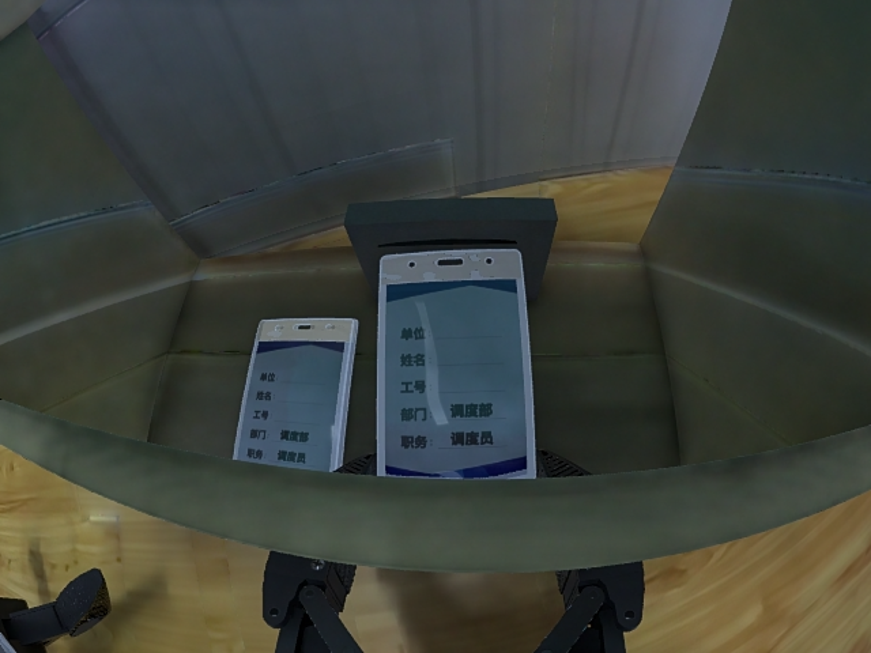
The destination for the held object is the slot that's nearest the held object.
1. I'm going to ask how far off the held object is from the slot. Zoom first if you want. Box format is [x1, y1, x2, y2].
[260, 160, 630, 530]
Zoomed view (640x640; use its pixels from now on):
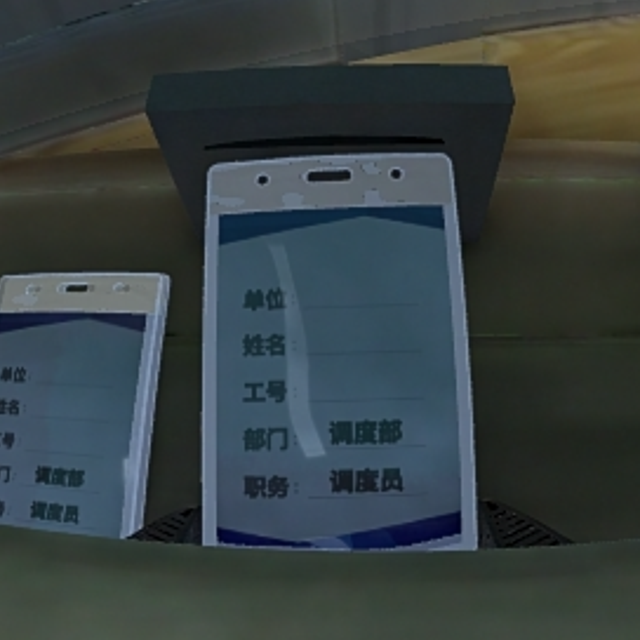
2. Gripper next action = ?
Swing the held object's tail end 3 degrees to the left and 11 degrees toward the viewer, pivoting on its leading end. Move the held object 2 mm to the left. Then guide it straight in.
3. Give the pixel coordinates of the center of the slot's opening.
(322, 140)
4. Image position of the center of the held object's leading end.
(328, 156)
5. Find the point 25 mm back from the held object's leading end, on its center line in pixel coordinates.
(331, 233)
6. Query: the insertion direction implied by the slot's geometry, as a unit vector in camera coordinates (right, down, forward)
[0.03, -0.89, 0.45]
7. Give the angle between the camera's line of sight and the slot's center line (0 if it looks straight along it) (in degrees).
51 degrees
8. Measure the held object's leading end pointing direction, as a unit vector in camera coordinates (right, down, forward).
[-0.02, -0.96, 0.27]
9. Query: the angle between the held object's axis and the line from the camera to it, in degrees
63 degrees
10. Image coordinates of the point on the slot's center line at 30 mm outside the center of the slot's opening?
(320, 222)
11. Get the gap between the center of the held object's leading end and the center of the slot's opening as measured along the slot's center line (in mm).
6 mm
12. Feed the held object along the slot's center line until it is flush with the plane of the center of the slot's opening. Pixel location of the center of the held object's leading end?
(328, 140)
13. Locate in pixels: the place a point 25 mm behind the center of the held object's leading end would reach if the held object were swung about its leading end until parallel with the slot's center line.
(327, 226)
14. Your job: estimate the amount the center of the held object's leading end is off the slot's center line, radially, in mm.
2 mm
